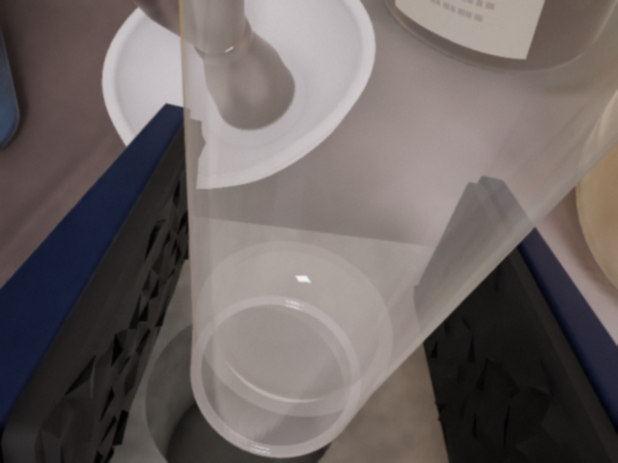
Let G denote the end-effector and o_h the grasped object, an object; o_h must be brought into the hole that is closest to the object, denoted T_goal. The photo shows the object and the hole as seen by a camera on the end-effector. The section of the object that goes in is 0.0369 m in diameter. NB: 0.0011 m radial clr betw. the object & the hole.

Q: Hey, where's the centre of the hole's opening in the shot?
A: (247, 387)
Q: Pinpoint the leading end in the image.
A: (277, 370)
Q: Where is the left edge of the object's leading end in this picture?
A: (191, 361)
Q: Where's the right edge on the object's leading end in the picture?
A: (359, 378)
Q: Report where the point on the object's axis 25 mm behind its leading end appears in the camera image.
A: (303, 300)
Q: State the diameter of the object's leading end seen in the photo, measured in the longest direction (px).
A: 171 px
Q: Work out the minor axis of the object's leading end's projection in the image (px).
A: 157 px
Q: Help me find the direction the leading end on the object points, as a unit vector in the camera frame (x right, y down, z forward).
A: [-0.22, 0.66, 0.72]
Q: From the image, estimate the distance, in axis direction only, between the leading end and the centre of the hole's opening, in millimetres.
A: 2.9 mm
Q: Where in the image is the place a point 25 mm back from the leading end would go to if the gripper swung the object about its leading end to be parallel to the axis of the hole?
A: (285, 294)
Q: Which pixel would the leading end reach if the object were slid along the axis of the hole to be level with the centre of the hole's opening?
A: (276, 377)
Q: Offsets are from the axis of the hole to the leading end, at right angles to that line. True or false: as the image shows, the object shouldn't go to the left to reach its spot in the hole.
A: False
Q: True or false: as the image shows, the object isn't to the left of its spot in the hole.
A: True
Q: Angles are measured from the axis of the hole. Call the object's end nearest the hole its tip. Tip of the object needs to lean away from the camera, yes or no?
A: No
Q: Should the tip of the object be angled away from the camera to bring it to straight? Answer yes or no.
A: no
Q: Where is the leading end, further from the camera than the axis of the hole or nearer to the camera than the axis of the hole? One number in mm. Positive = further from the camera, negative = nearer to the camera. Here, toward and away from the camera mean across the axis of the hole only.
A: 2.4
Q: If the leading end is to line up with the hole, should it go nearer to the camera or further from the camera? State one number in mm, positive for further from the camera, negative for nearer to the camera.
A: -2.4
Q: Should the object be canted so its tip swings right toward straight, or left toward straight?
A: Right
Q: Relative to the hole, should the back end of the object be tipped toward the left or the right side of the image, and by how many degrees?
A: Toward the left side, 7 degrees
